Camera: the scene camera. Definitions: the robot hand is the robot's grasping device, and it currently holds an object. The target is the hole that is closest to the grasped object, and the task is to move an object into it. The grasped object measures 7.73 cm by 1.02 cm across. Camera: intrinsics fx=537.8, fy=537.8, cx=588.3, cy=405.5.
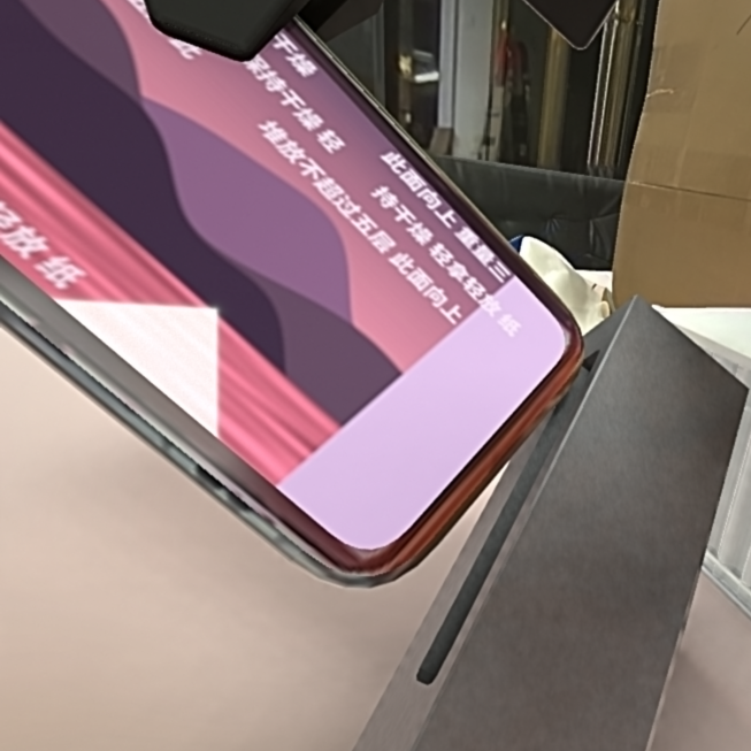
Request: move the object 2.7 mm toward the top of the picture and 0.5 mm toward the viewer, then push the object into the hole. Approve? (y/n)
No. That move goes the wrong way. Tilt the object's tail end 10.2 degrees toward the bottom of the picture and 3.5 degrees toward the viewer, pivoting on its leading end. Shift the object 2.7 mm toward the bottom of the picture and 0.5 mm toward the viewer. Then push it straight in.
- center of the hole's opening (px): (521, 489)
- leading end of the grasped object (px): (504, 462)
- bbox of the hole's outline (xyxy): [413, 346, 603, 687]
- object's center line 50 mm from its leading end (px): (318, 284)
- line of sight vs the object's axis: 80.5 degrees
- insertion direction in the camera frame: [0.77, 0.57, 0.29]
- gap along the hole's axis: 6.2 mm
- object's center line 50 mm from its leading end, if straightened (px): (281, 315)
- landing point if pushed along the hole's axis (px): (527, 478)
